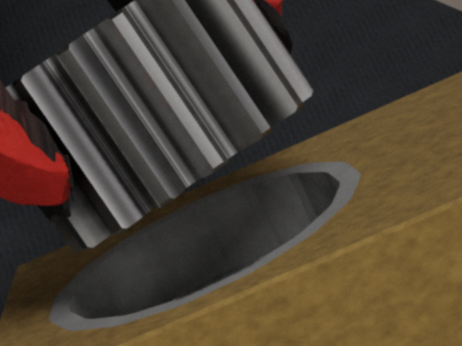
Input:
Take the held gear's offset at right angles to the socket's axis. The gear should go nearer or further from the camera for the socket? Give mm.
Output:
Further, 2 mm.
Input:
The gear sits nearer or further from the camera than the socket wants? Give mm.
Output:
Nearer, 2 mm.
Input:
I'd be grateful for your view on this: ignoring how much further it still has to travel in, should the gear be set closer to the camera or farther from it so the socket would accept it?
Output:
farther
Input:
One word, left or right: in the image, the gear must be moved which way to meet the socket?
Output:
left
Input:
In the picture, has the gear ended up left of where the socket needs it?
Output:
No
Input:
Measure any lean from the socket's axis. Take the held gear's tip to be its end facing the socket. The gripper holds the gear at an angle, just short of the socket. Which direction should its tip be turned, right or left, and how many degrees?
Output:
Left, 8 degrees
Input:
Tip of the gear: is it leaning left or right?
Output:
Right.
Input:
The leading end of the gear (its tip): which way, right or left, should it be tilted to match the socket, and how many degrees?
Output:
Left, 8°
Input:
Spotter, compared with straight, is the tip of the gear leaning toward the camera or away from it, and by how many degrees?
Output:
Toward the camera, 9°
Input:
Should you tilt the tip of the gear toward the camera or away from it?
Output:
away
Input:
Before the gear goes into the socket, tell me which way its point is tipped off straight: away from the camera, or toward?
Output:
Toward
